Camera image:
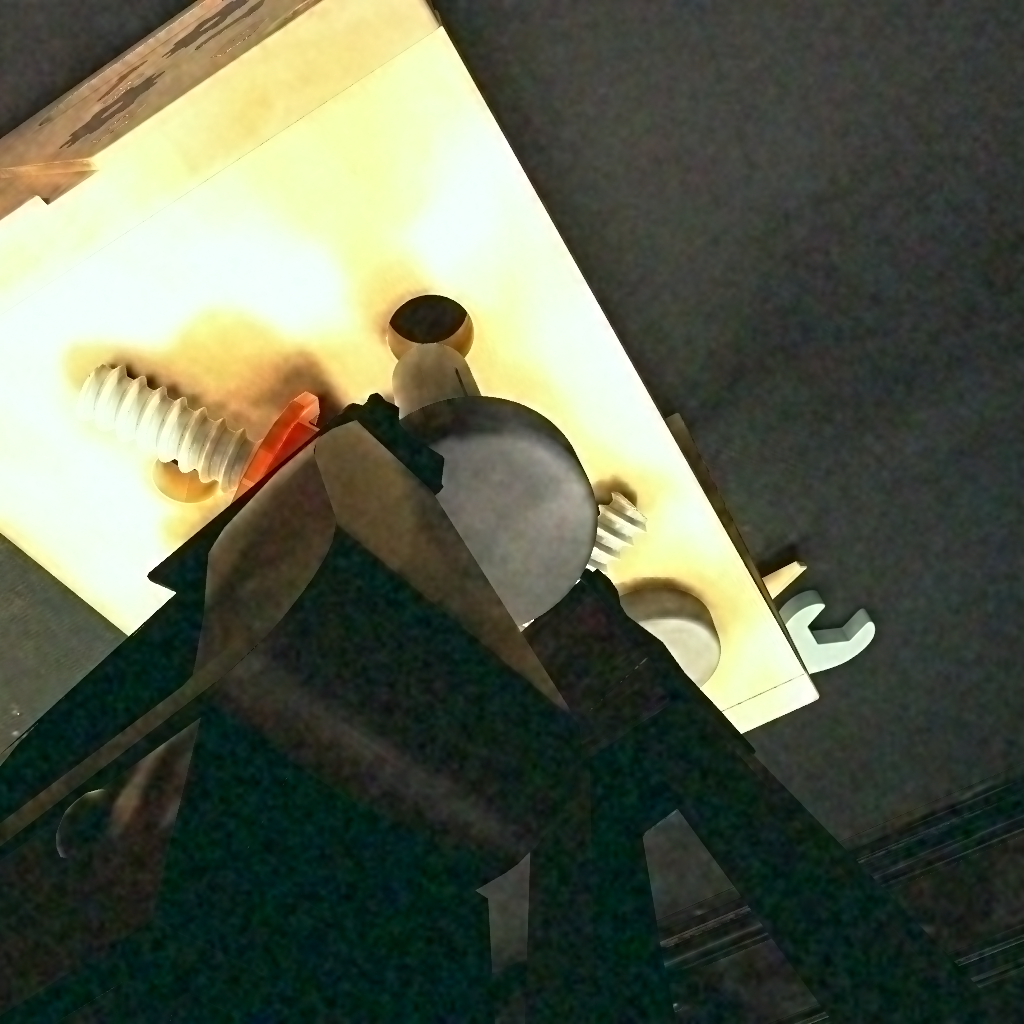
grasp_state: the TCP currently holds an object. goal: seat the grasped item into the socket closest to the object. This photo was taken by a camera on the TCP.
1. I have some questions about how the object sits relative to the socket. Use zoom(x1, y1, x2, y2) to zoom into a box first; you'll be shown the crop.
zoom(120, 150, 590, 620)
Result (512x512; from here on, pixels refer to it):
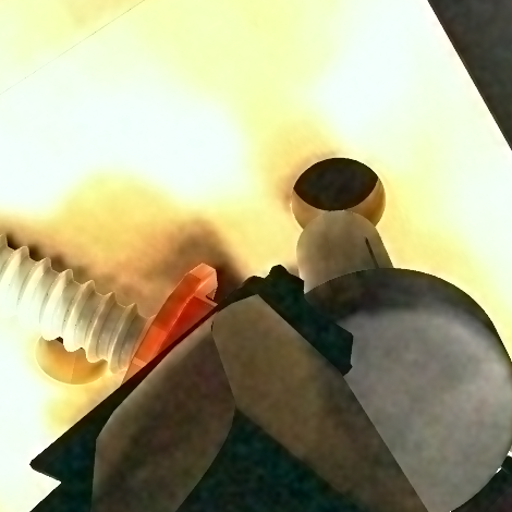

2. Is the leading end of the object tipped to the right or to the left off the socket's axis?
left

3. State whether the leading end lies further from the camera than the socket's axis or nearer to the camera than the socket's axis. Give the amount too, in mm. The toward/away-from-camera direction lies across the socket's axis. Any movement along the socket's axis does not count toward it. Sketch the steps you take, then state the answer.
Leading end at (339, 250), socket at (338, 201)
Gap along the axis ≈ 13.2 mm
Pushed straight in, it lands at (333, 211)
Its miss has a component of 9.4 px further from the camera
Scale that way ≈ 5.23 px/mm
Offset = 9.4 / 5.23 = 1.8 mm
So: further, 1.8 mm

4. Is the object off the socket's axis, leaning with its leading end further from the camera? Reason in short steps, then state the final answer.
Leading end at (339, 250)
50 mm back along its center line: (385, 405)
If it were straight, that would be at (367, 452)
The difference has a component of 40.8 px nearer to the camera
At about 6.13 px/mm, that's 40.8 / 6.13 = 6.7 mm
Its tail end leans asin(6.7 / 50) = 8° that way, so its leading end points further from the camera
So: yes

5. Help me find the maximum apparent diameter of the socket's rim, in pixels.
95 px

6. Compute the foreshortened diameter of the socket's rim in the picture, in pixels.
84 px

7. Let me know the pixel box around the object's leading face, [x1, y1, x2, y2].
[295, 209, 382, 290]

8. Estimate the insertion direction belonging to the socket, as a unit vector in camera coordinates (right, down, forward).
[-0.13, -0.61, 0.78]

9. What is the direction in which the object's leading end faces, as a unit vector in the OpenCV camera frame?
[-0.18, -0.49, 0.85]

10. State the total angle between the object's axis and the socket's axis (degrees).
8°
